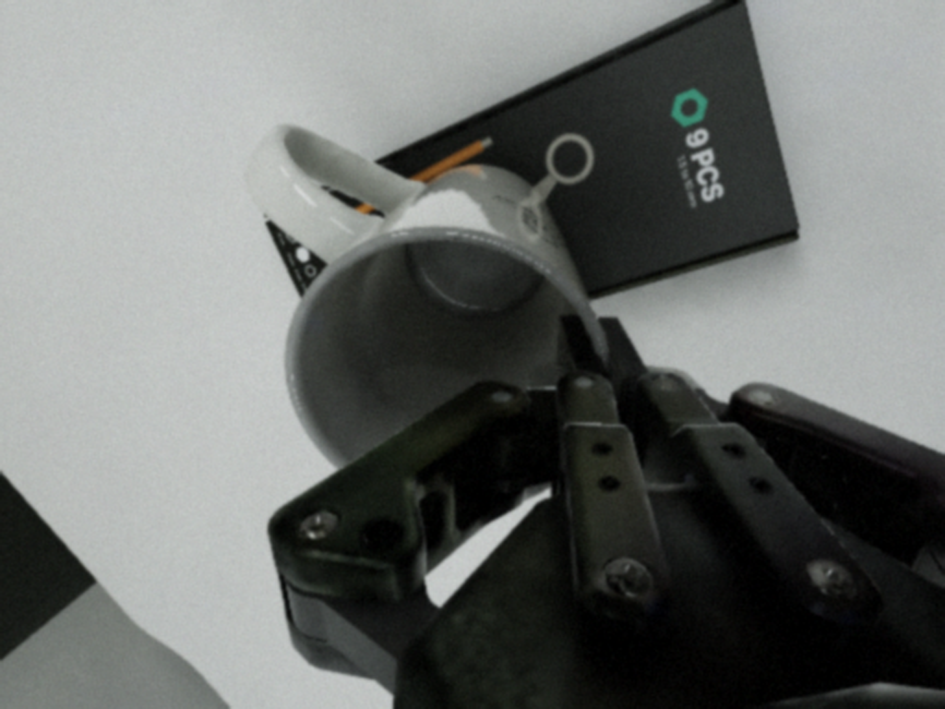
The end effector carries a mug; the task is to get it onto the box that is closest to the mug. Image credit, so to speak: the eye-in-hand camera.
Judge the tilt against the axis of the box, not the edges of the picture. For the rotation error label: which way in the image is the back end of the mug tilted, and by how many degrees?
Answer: Right, 14°
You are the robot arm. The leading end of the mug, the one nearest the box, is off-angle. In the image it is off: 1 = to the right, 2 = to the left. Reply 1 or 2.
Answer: 2
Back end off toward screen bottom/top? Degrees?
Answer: Toward screen bottom, 4°
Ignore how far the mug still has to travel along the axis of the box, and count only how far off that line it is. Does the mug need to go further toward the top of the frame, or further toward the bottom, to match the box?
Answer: Further toward the top
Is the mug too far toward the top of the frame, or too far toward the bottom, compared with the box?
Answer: Too far toward the bottom
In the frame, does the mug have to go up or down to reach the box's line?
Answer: It has to go up in the frame.
